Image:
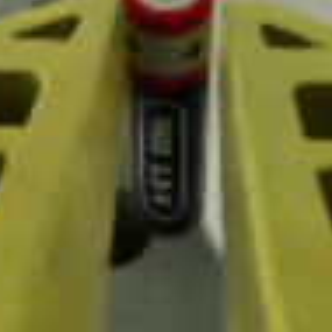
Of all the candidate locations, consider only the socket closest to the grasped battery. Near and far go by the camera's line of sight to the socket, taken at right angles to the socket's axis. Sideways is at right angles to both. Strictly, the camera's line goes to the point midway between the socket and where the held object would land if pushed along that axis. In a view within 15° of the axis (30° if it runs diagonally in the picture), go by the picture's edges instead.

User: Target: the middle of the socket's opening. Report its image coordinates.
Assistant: (117, 227)
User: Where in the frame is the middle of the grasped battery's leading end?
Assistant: (168, 205)
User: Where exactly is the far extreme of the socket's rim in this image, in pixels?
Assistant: (99, 197)
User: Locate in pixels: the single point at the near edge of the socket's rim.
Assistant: (135, 259)
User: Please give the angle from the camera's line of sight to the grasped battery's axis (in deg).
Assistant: 30.1
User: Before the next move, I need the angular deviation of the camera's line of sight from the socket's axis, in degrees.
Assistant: 29.6
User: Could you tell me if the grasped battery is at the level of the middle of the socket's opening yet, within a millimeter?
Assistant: no
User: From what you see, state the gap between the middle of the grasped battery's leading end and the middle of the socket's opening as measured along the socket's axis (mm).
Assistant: 6
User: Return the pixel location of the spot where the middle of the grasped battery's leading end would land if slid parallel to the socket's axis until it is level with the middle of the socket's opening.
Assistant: (178, 223)
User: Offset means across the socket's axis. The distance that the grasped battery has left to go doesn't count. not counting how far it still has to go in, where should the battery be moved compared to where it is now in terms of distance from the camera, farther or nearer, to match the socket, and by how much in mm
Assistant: farther, 5 mm
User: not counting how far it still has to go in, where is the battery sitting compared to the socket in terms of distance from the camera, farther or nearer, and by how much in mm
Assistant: nearer, 5 mm
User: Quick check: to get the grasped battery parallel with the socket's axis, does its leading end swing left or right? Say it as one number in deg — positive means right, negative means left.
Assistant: 14.9
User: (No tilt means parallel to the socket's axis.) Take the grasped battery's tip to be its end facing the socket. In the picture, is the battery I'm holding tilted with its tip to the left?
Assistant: Yes
